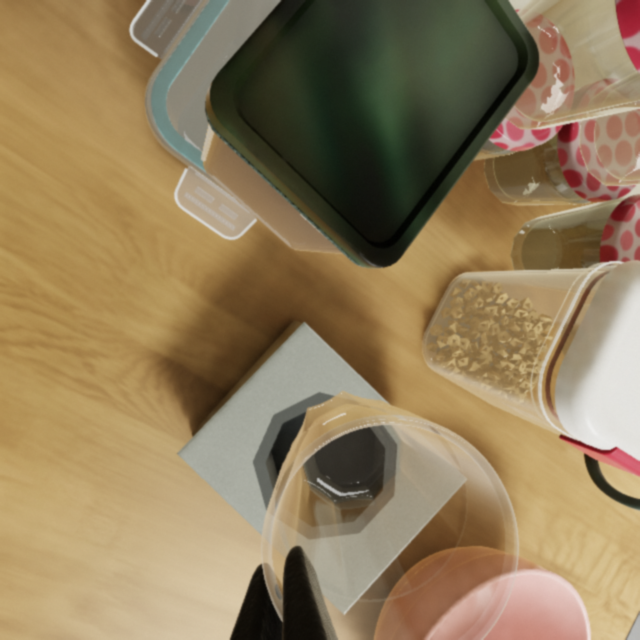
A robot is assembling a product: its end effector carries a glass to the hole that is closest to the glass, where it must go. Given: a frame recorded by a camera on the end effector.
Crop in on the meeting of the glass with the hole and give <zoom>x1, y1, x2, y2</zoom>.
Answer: <zoom>200, 300, 520, 620</zoom>
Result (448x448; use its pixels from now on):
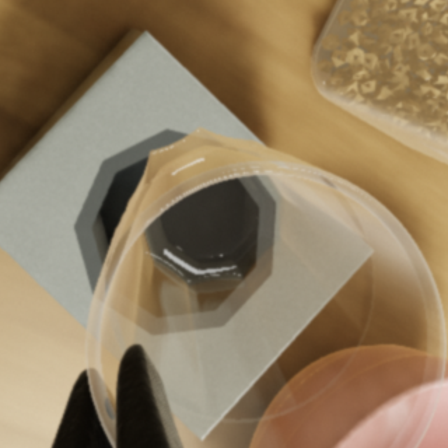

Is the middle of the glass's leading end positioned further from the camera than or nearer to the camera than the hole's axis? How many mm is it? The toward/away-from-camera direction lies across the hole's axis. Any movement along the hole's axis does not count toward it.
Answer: 8 mm nearer
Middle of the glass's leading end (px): [207, 205]
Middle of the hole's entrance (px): [177, 232]
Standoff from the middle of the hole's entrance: 2 mm
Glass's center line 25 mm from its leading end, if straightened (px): [214, 220]
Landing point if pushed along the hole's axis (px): [207, 204]
